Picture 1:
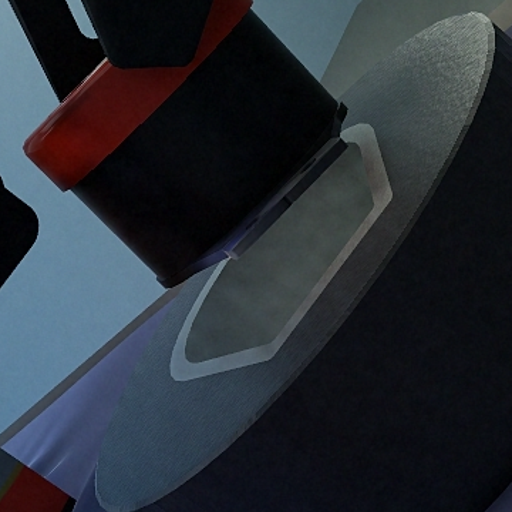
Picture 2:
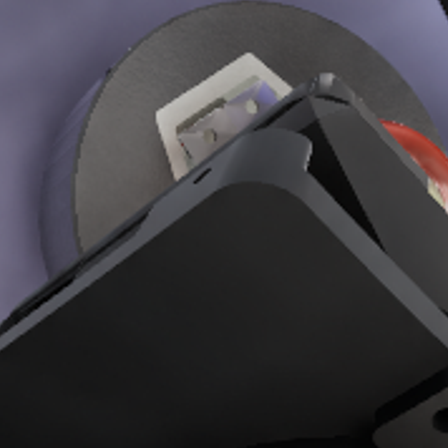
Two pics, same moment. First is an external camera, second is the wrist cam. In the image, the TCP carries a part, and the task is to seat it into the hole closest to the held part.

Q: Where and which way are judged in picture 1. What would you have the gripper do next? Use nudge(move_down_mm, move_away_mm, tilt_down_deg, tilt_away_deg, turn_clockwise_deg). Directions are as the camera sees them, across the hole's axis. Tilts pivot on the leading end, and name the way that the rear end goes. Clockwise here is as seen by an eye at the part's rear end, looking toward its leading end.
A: nudge(6.5, -0.3, 7, -3, 0)
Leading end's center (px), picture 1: (260, 197)
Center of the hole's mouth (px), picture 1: (278, 255)
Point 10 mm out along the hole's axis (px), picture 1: (239, 224)
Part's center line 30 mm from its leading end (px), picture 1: (150, 83)
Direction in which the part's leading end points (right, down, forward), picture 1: [0.69, 0.68, 0.26]
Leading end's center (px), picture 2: (289, 213)
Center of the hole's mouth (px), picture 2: (289, 205)
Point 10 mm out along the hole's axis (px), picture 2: (307, 199)
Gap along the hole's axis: 9.8 mm
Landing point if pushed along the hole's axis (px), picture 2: (272, 219)
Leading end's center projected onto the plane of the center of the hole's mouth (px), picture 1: (299, 228)
